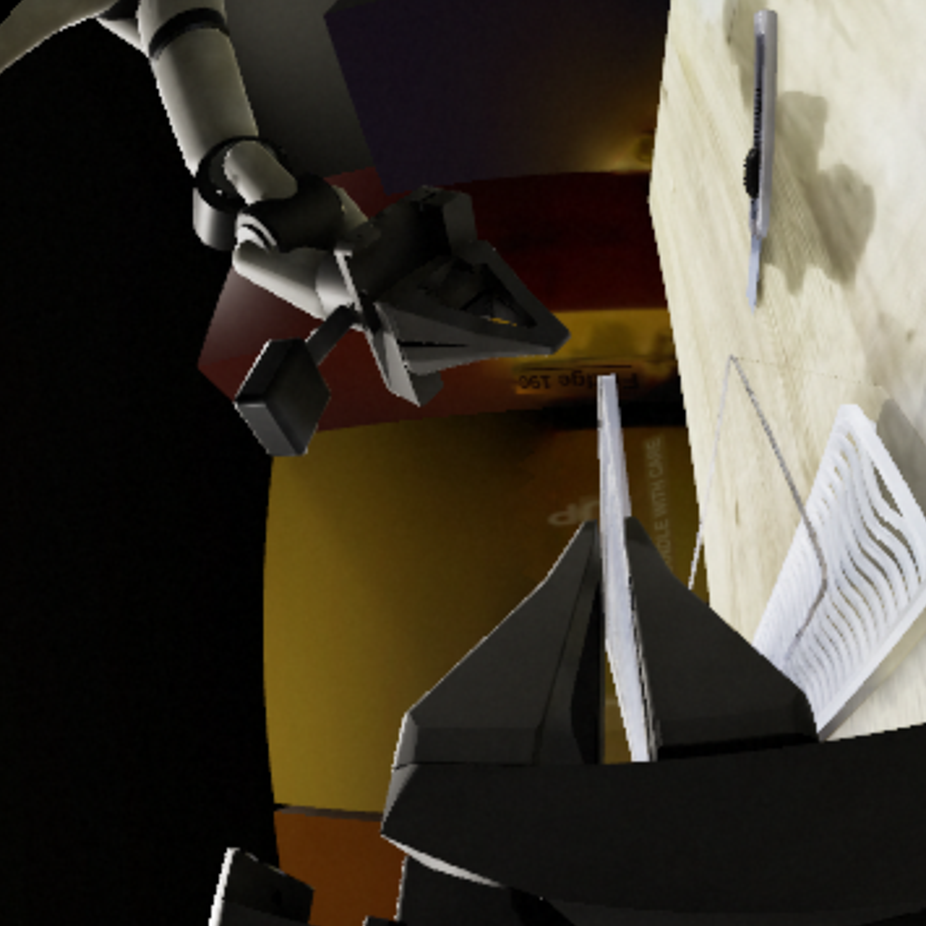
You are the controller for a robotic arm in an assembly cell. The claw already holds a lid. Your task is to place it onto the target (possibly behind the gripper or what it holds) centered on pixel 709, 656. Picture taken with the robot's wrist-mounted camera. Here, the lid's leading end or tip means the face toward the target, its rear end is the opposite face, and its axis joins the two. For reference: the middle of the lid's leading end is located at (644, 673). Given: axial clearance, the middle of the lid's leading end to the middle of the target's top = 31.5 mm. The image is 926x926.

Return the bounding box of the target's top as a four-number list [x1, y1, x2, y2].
[670, 345, 830, 813]

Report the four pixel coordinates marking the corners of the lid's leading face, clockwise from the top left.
(614, 368), (648, 685), (657, 824), (629, 632)

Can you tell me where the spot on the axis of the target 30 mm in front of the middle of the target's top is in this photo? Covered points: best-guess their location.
(649, 662)

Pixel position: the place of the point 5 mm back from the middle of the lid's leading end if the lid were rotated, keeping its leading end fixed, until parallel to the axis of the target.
(634, 674)

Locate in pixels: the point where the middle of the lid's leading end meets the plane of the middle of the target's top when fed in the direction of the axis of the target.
(705, 667)

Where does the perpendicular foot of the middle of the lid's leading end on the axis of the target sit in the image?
(645, 662)

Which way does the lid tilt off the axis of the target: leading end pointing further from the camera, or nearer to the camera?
Nearer

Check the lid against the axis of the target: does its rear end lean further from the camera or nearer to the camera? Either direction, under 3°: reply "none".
Further

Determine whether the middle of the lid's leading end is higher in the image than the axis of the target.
No

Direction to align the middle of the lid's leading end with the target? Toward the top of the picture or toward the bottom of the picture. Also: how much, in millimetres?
5.5 mm up

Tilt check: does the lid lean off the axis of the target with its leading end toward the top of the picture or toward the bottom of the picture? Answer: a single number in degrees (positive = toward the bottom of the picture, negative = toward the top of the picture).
0.6

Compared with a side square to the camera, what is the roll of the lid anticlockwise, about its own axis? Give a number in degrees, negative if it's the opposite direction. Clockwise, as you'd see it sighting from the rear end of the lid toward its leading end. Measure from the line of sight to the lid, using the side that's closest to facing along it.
24.9

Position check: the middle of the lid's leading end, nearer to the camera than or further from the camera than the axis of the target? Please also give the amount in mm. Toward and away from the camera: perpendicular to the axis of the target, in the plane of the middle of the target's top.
Unclear from this view: probably between 8.0 mm further and 33.0 mm further. I'd look again from closer, or from another side.
